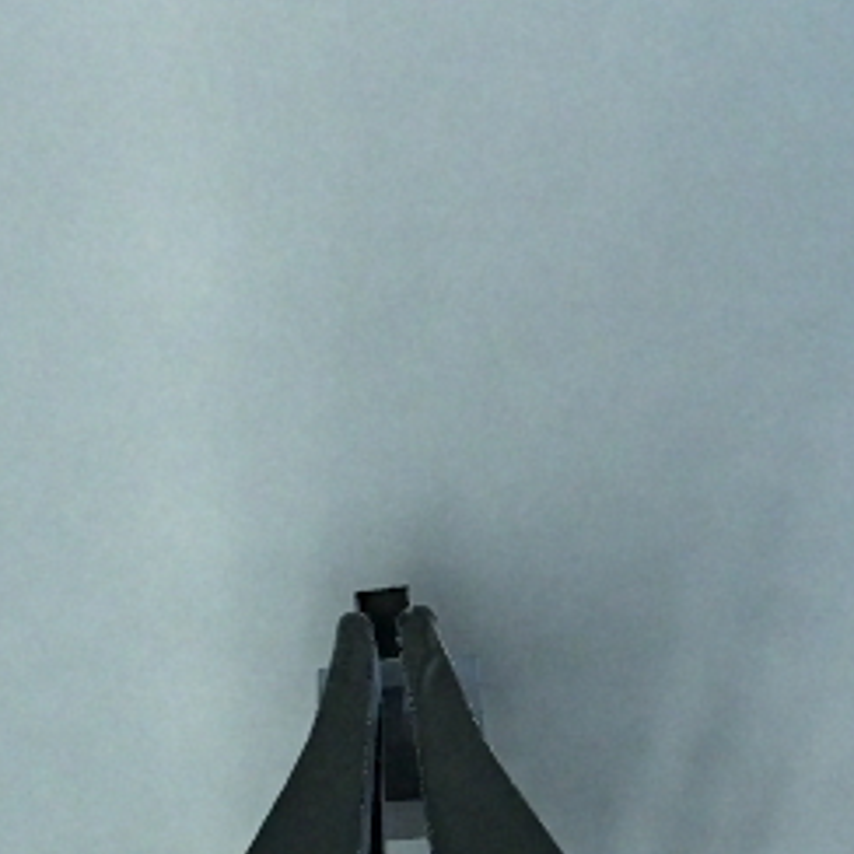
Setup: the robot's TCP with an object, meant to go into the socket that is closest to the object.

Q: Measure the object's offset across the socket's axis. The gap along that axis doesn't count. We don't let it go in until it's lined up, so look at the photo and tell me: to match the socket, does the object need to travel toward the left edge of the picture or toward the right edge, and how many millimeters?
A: Toward the left edge, 5.5 mm
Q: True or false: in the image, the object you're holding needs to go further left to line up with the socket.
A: True
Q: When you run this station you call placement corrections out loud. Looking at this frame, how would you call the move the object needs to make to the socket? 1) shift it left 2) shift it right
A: 1
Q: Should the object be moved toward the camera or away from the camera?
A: toward the camera
